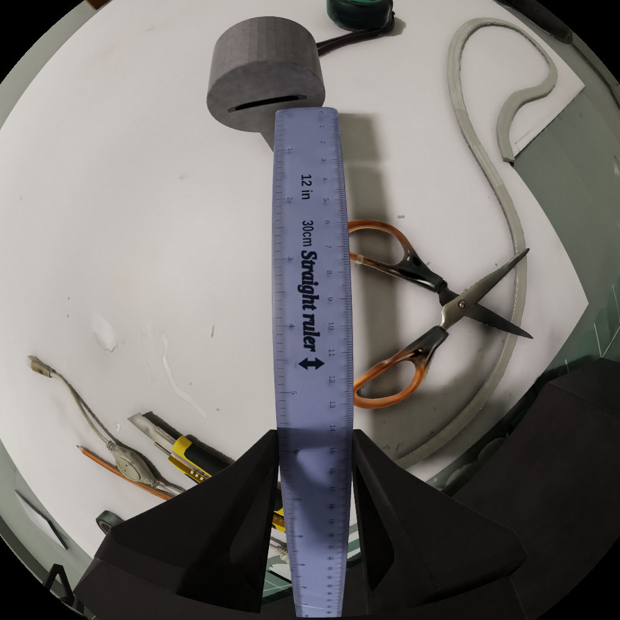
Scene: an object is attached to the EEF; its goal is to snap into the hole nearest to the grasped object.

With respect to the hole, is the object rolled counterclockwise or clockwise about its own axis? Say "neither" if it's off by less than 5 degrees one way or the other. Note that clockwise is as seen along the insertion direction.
neither

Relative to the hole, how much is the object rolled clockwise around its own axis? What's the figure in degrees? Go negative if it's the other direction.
2

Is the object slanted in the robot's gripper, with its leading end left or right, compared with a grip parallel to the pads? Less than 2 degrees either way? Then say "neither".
neither

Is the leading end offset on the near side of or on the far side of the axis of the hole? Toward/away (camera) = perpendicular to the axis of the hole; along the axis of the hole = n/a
far side

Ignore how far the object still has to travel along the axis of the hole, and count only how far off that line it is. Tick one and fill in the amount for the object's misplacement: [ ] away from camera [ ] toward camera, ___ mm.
Away from camera, 1.7 mm

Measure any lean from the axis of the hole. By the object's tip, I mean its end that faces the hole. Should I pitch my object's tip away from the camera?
No.

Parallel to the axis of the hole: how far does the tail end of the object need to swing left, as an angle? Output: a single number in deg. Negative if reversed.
-4

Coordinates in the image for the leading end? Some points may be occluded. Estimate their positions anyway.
(306,107)

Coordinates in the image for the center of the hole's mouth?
(266,102)

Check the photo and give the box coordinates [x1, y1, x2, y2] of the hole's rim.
[235, 95, 298, 109]

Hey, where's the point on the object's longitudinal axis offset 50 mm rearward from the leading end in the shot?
(308,189)

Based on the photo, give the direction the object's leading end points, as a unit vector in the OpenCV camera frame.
[-0.03, -1.00, 0.04]

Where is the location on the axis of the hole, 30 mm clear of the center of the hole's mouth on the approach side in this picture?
(268,148)

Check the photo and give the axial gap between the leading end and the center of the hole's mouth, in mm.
5.4 mm

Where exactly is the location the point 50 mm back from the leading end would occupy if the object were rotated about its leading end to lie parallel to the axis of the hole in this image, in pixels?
(316,194)

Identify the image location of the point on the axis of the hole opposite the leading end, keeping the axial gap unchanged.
(266,109)

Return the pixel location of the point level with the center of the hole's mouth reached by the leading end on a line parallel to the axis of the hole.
(305,100)
